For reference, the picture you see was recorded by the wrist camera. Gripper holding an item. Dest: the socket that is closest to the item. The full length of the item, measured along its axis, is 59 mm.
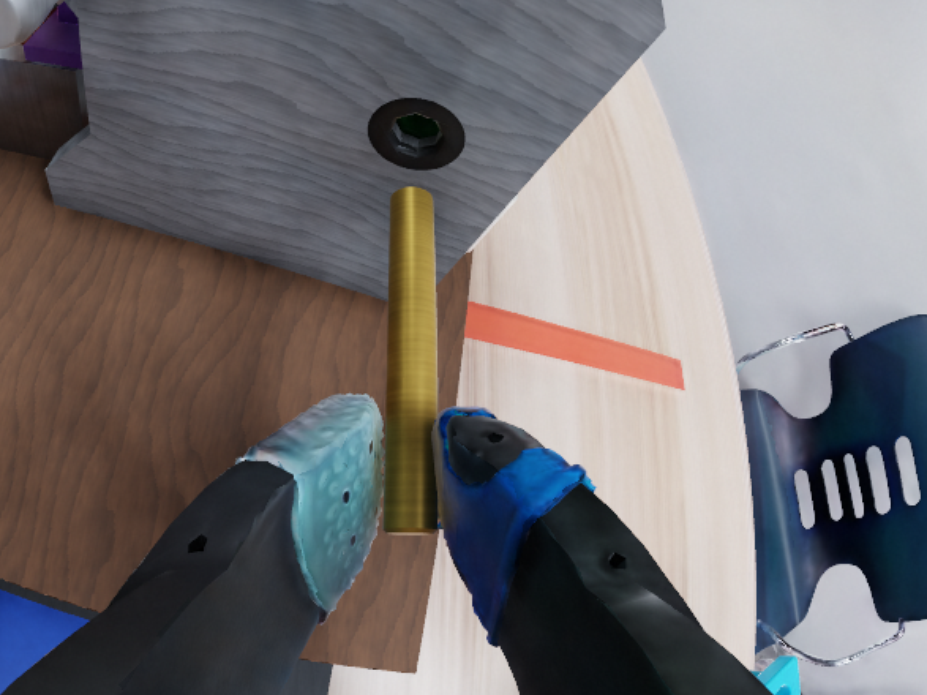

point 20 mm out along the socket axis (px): (398, 215)
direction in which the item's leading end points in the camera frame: [0.03, -0.94, 0.34]
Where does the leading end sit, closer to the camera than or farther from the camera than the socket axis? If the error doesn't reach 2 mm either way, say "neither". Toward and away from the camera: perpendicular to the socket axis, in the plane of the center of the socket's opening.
farther
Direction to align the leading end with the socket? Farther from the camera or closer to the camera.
closer
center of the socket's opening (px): (416, 135)
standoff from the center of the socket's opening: 8 mm
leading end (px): (411, 198)
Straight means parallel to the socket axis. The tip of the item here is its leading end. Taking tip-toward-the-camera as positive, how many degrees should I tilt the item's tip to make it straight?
-2 degrees
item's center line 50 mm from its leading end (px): (411, 470)
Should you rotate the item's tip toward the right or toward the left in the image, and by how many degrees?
Toward the right, 10°
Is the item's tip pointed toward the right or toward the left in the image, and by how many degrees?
Toward the left, 10°
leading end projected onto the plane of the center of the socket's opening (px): (418, 167)
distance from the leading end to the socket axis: 8 mm
